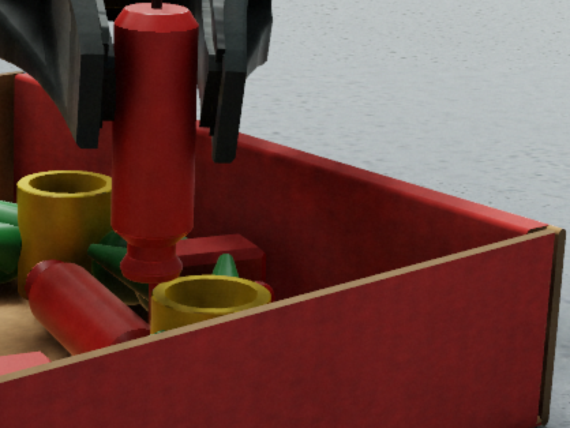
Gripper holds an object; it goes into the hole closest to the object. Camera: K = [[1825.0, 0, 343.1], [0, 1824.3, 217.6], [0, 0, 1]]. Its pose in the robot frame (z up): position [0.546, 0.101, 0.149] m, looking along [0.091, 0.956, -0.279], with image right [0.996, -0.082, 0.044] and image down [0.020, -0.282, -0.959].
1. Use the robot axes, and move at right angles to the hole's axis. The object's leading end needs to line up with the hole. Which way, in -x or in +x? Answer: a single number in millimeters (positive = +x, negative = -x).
12
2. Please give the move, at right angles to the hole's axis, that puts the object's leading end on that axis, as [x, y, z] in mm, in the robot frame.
[12.0, 4.4, 0.0]
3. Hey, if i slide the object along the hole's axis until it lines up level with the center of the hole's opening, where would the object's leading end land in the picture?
(150, 299)
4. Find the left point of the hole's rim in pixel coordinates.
(164, 292)
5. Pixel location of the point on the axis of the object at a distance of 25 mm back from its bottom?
(153, 152)
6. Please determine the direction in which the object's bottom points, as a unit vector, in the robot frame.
[0.00, 0.01, -1.00]
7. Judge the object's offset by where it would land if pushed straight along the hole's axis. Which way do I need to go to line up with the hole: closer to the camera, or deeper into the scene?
Deeper into the scene.
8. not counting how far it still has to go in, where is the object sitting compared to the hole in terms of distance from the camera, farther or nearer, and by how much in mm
nearer, 4 mm
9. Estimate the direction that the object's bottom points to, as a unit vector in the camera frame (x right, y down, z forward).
[-0.05, 0.96, 0.28]
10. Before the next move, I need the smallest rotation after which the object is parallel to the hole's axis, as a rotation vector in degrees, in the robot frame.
[0, 0, 0]
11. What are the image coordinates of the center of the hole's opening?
(211, 293)
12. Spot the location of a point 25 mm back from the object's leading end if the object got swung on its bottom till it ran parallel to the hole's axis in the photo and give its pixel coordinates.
(153, 151)
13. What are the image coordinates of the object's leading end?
(151, 275)
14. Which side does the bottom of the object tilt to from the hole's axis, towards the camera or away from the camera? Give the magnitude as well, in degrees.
0°
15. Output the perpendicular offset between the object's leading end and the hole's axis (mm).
13
